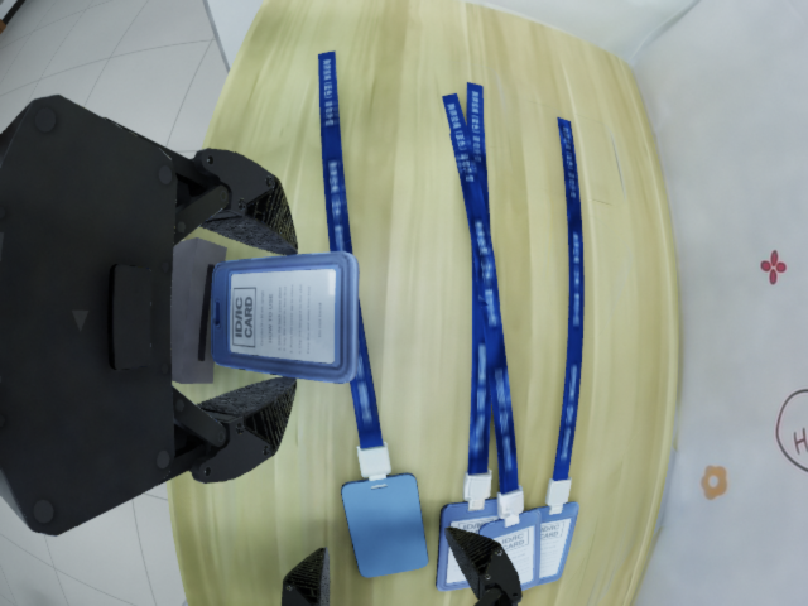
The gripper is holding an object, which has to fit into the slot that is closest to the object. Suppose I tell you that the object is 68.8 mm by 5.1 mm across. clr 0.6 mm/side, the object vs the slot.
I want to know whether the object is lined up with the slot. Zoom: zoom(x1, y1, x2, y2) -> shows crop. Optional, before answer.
zoom(170, 230, 400, 460)
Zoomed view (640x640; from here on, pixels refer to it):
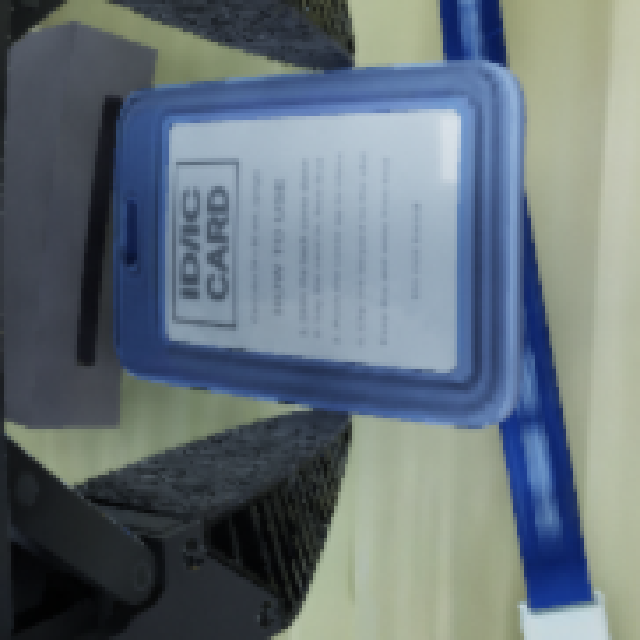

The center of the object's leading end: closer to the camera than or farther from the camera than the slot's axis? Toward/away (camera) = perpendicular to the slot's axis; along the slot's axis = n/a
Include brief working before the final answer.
Leading end at [118, 232], slot at [96, 229]
Gap along the axis ≈ 15.7 mm
Pushed straight in, it lands at [83, 231]
Its miss has a component of 13.1 px closer to the camera
Scale that way ≈ 3.09 px/mm
Offset = 13.1 / 3.09 = 4.2 mm
Final answer: Closer

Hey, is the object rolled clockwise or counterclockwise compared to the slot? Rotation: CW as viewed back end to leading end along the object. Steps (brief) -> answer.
Across its leading end, its midline runs from [119, 357] to [123, 108]
Matched to the slot, that would run from [108, 357] to [133, 110]
So it's rolled about 7° counterclockwise
Final answer: Counterclockwise

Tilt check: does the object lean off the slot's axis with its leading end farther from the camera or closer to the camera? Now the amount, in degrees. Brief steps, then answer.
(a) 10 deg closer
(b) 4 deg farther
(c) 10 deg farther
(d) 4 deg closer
Leading end at [118, 232]
50 mm back along its center line: [267, 238]
If it were straight, that would be at [256, 238]
The difference has a component of 11.6 px farther from the camera
At about 3.33 px/mm, that's 11.6 / 3.33 = 3.5 mm
Its back end leans asin(3.5 / 50) = 4° that way, so its leading end points closer to the camera
Final answer: d
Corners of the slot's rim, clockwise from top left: [105, 92], [123, 98], [94, 367], [75, 366]
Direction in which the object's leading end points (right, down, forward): [-0.94, -0.01, 0.33]
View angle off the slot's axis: 35 deg
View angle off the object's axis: 40 deg
